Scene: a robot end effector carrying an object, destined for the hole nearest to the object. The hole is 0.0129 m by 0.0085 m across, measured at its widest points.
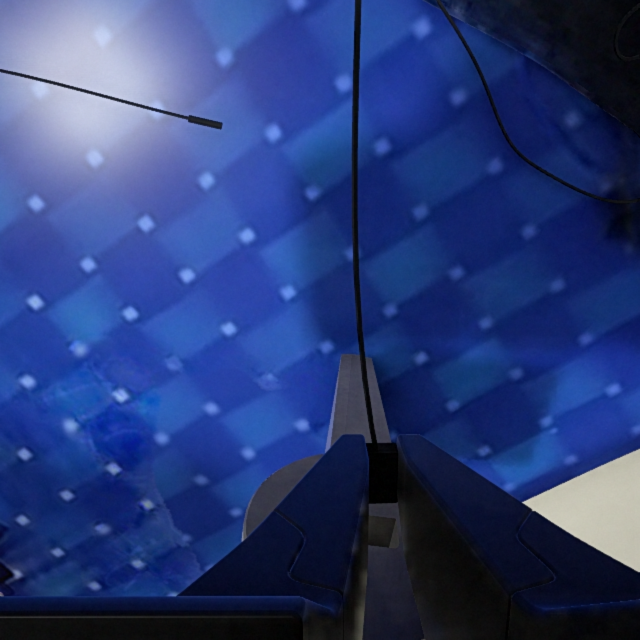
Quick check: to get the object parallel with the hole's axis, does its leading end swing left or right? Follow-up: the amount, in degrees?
left, 9.6°
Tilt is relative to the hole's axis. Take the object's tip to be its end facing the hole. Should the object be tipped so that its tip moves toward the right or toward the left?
Its tip should move toward the left.
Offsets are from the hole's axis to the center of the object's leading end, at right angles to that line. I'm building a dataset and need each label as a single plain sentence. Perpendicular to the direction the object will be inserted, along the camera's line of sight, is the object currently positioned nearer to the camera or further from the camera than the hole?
It is positioned nearer to the camera.
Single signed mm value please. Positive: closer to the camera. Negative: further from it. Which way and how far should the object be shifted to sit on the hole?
-8.7
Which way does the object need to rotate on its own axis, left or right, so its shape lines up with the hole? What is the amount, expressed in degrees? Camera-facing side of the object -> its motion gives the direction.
left, 2.0°
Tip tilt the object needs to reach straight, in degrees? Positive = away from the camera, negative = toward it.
+3.4°
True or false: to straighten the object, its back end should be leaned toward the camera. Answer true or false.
true
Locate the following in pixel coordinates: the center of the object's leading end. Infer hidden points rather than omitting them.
(380, 499)
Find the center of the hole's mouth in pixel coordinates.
(367, 529)
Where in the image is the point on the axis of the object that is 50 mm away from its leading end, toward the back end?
(385, 229)
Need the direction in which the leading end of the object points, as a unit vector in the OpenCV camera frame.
[0.02, 0.94, 0.33]
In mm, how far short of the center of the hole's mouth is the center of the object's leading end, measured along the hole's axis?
16.0 mm
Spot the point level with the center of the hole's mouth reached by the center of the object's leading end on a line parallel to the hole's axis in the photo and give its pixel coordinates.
(365, 562)
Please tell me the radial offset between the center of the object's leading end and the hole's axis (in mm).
8.7 mm
